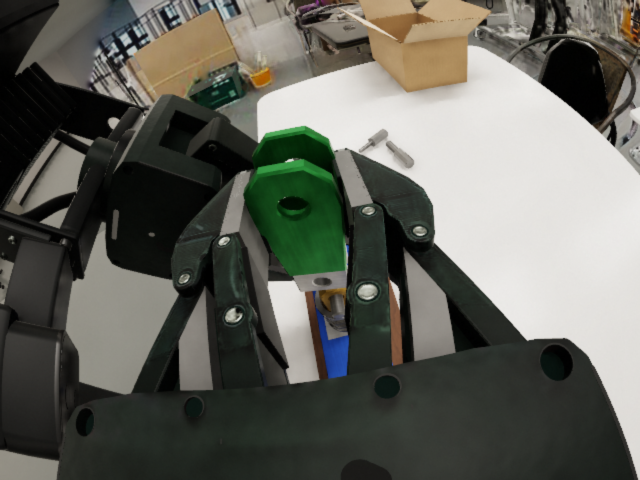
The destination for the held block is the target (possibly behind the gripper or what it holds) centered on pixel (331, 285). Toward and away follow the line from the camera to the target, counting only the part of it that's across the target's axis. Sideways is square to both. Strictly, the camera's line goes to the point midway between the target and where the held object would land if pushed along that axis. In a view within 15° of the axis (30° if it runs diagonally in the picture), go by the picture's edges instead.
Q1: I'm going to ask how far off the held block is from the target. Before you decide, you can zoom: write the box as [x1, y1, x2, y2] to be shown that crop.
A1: [270, 230, 370, 330]
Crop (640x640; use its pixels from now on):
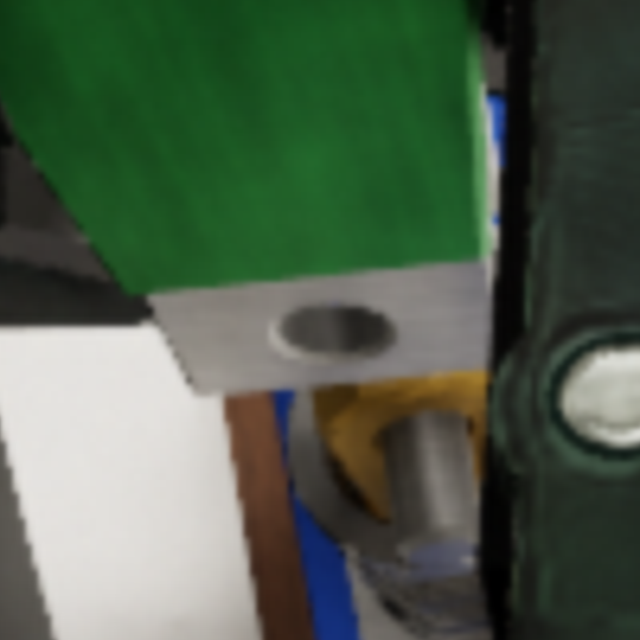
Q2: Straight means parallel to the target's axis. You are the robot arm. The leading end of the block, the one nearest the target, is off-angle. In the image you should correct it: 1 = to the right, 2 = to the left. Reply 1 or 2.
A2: 1
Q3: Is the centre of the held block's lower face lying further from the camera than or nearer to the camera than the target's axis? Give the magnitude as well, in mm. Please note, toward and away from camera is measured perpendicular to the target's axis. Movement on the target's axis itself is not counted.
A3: 0 mm
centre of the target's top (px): (393, 356)
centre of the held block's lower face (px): (349, 280)
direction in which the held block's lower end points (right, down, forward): [0.18, 0.58, 0.79]
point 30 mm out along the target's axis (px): (303, 190)
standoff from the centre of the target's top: 15 mm
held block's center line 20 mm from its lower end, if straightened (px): (282, 156)
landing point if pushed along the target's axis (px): (389, 355)
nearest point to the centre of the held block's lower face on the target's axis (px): (352, 282)
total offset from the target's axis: 0 mm
